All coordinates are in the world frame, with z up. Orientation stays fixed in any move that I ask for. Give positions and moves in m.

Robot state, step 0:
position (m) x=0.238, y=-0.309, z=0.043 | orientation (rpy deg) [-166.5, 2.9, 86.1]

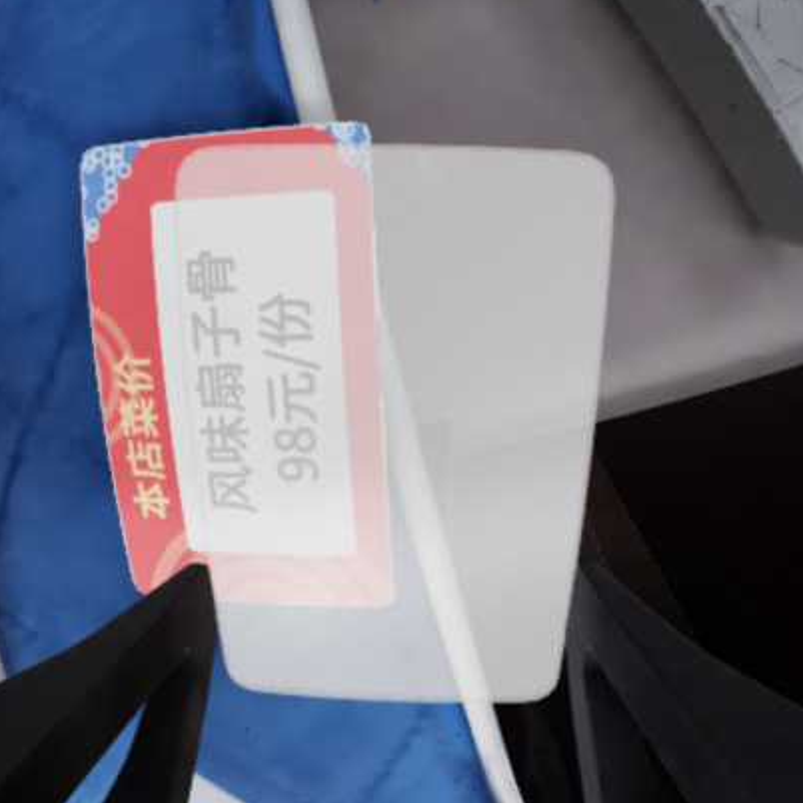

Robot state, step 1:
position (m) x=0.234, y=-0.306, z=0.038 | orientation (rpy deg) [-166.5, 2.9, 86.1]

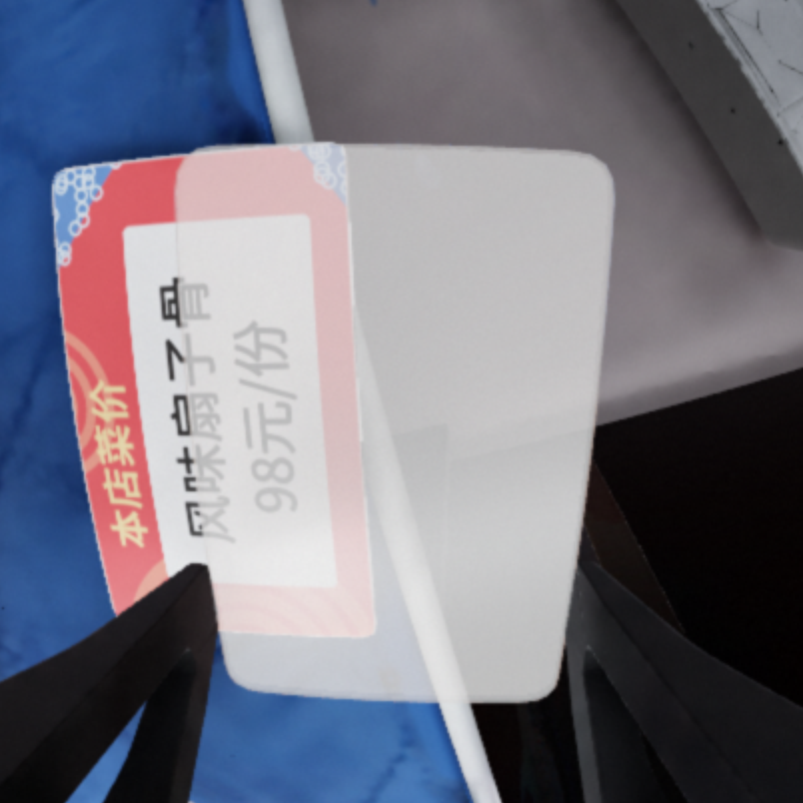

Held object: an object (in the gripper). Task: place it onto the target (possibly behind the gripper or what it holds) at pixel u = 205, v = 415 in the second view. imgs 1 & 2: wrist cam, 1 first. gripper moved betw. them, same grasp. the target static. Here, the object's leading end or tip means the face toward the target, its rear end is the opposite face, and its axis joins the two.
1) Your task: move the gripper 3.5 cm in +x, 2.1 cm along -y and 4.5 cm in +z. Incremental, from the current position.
x=0.035, y=-0.021, z=0.045

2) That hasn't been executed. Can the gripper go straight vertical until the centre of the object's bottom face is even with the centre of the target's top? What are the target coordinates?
x=0.234, y=-0.306, z=0.026
